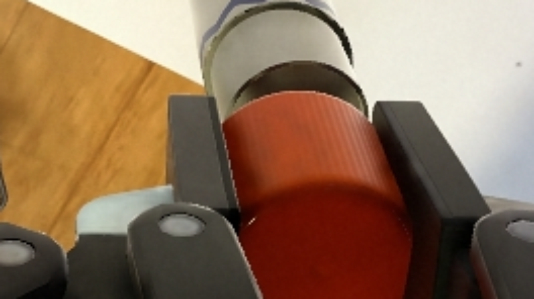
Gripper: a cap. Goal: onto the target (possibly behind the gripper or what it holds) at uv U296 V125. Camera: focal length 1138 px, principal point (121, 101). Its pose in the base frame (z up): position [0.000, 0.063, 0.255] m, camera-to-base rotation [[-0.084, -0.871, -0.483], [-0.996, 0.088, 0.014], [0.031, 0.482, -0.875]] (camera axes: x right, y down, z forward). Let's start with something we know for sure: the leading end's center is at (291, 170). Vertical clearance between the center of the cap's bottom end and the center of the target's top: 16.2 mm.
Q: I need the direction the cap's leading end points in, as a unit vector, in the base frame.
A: [-0.01, -0.02, -1.00]

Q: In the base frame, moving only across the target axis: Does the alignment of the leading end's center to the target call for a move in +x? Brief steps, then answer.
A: Move right ≈ 2.7 mm, along [0.24, -0.97, 0.00]
Move away from the camera ≈ 2.8 mm, along [-0.97, -0.24, 0.00]
x: 2.7 × 0.24 + 2.8 × -0.97 = -2.1 mm
So: No

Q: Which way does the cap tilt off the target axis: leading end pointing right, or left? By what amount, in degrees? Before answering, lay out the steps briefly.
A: Leading end at (291, 170)
20 mm back along its center line: (313, 250)
If it were straight, that would be at (316, 252)
The difference has a component of 2.1 px left
At about 7.64 px/mm, that's 2.1 / 7.64 = 0.3 mm
Its tail end leans asin(0.3 / 20) = 1° that way, so its leading end points right
So: Right, 1°

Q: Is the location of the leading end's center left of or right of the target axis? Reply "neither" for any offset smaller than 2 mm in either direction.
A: Left

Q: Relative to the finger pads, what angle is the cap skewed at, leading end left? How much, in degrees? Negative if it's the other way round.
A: 1

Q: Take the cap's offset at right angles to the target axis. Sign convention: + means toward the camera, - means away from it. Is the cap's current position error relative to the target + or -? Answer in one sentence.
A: The error is +.

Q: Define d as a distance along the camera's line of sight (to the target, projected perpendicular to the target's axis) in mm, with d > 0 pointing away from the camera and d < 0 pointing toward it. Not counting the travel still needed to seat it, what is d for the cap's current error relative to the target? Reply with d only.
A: -2.8
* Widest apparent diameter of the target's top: 148 px
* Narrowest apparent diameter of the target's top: 123 px
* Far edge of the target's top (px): (314, 183)
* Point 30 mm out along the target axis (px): (332, 234)
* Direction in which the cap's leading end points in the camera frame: [-0.01, -0.47, 0.88]
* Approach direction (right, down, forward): [-0.03, -0.48, 0.88]
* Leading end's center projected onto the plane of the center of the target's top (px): (275, 116)
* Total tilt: 1°
